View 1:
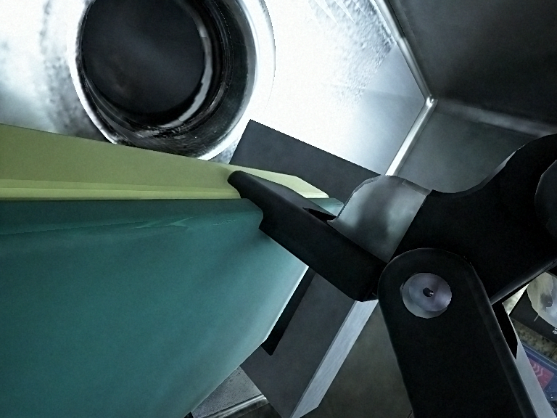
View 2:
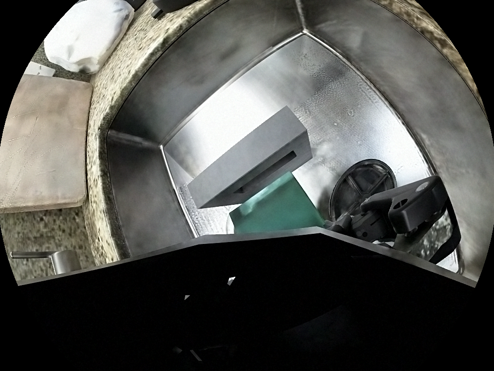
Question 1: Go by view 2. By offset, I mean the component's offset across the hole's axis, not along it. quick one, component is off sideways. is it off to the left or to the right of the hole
to the left
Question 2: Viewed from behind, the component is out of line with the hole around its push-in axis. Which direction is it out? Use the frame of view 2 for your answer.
Clockwise
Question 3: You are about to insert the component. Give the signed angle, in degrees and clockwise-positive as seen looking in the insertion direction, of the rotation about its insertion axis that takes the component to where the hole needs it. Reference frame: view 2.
-3°
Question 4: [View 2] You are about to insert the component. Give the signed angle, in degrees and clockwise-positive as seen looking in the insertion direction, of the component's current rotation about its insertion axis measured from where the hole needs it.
+3°
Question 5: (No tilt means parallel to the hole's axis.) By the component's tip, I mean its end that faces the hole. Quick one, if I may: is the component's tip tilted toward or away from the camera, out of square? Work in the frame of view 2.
Away
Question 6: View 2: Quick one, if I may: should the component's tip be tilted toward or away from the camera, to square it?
Toward
